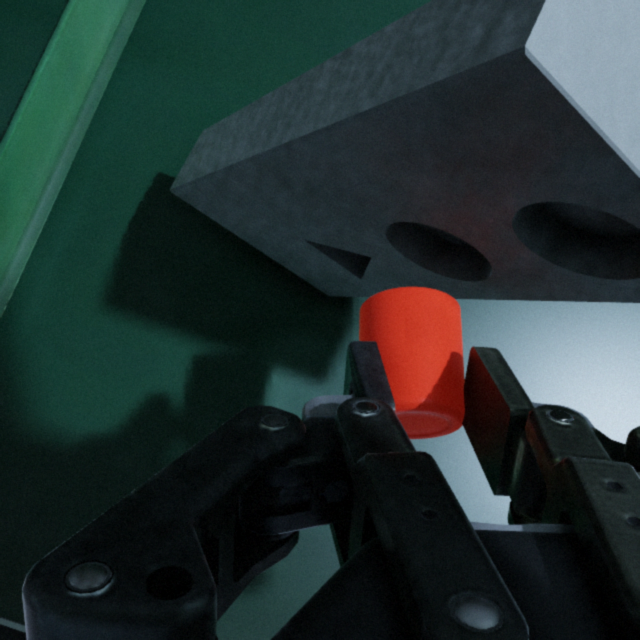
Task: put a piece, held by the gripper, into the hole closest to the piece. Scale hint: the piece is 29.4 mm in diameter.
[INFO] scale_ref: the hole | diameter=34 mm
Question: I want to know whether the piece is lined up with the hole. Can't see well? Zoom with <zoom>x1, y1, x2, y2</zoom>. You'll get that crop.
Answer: <zoom>250, 140, 600, 490</zoom>
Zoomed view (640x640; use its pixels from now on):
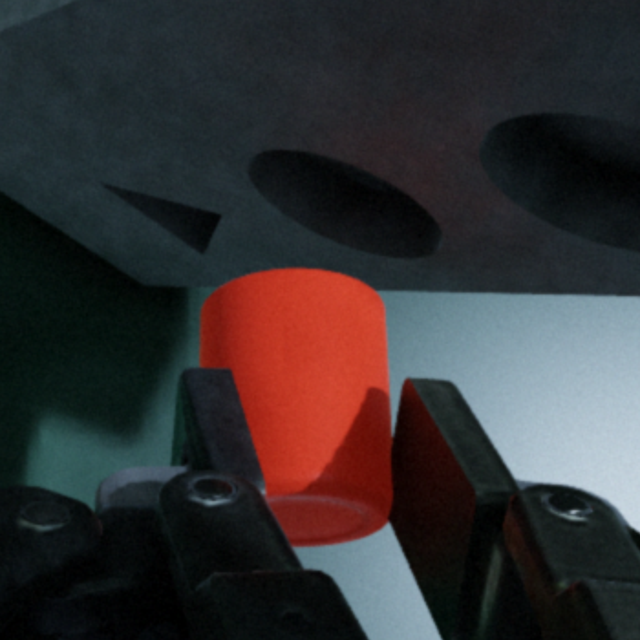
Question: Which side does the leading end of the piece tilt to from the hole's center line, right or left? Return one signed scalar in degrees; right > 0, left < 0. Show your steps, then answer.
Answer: Leading end at (291, 311)
30 mm back along its center line: (296, 488)
If it were straight, that would be at (214, 480)
The difference has a component of 76.3 px right
At about 6.6 px/mm, that's 76.3 / 6.6 = 11.6 mm
Its back end leans asin(11.6 / 30) = 23° that way, so its leading end points left
So: -23
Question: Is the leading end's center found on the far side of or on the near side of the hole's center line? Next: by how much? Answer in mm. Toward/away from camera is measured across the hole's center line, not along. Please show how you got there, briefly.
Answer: Leading end at (291, 311), hole at (343, 206)
Gap along the axis ≈ 19.7 mm
Pushed straight in, it lands at (339, 206)
Its miss has a component of 1.4 px to the far side
Scale that way ≈ 2.24 px/mm
Offset = 1.4 / 2.24 = 0.6 mm
So: 0.6 mm to the far side
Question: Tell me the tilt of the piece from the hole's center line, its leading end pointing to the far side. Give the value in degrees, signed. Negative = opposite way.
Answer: 14
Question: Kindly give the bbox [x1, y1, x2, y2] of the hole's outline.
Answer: [247, 150, 442, 258]
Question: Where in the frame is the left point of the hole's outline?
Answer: (248, 165)
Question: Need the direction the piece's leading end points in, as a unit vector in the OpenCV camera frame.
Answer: [0.04, -0.89, 0.45]
